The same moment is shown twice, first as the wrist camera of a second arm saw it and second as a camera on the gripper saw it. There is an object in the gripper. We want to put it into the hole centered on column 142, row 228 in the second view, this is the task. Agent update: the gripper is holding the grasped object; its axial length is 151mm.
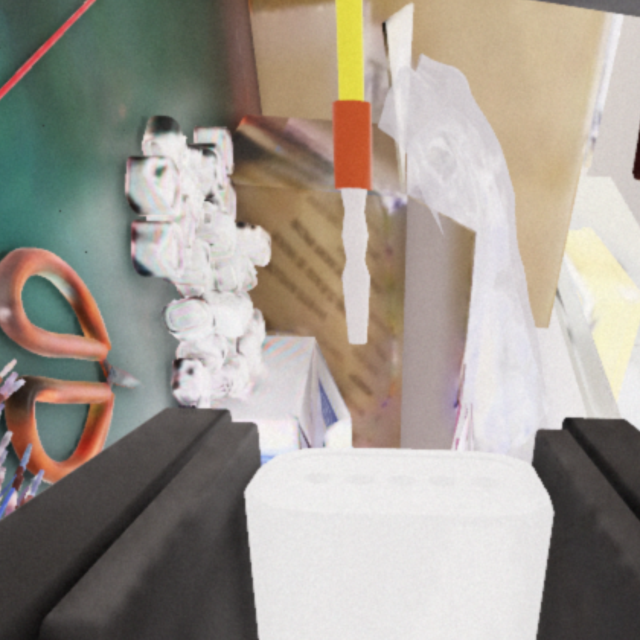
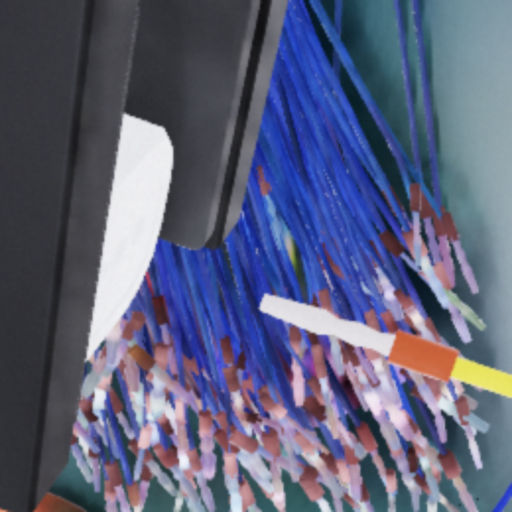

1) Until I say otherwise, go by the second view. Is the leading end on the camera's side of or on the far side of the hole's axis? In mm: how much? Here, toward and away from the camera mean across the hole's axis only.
Camera's side, 3.1 mm
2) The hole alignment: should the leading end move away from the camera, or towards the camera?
Away
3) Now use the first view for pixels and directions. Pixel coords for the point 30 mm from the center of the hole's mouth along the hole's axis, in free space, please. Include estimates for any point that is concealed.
(302, 104)
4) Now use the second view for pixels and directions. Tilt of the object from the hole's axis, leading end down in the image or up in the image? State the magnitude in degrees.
Down, 1 deg
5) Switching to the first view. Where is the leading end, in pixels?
(357, 342)
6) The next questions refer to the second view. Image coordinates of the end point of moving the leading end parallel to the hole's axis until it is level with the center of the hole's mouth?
(124, 253)
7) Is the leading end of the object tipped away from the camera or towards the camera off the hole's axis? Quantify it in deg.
Towards, 1 deg
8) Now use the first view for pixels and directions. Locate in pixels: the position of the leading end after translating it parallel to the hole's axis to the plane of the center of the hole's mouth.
(359, 474)
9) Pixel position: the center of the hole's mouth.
(318, 475)
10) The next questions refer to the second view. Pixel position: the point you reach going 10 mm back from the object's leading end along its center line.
(371, 339)
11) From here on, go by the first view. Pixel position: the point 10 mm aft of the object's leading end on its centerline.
(354, 216)
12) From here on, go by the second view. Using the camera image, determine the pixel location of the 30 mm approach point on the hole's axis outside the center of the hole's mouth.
(459, 340)
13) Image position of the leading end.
(262, 302)
